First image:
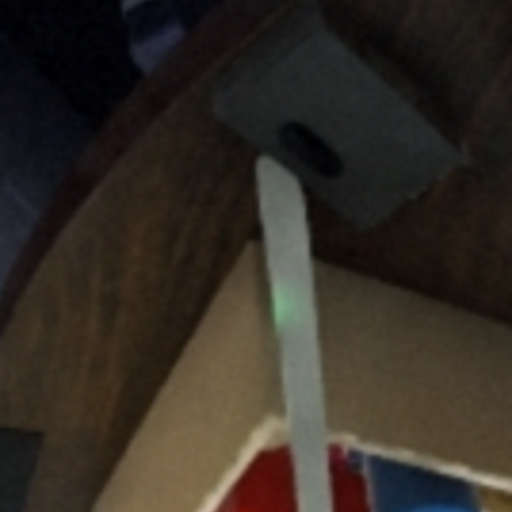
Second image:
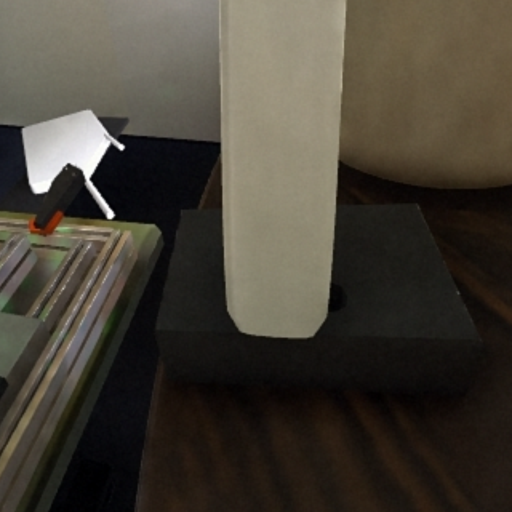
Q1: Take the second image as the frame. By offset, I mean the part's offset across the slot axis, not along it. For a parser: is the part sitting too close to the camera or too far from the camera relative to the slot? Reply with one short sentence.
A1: It is too close to the camera.
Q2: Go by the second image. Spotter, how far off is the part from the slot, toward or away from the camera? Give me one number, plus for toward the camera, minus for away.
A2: +8.3 mm
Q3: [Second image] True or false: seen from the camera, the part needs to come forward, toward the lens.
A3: False
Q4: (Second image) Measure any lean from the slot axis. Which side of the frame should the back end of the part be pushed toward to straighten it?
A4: Left
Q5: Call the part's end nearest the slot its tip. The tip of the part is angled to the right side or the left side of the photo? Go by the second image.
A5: It is angled to the left side.
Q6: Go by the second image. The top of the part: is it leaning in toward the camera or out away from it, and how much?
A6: In toward the camera, 3 degrees
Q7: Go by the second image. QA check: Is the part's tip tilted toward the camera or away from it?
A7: The tip is tilted 3° away from the camera.
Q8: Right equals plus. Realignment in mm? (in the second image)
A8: 2.2 mm
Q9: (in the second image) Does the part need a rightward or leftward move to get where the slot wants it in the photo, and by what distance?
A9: Rightward, 2.2 mm
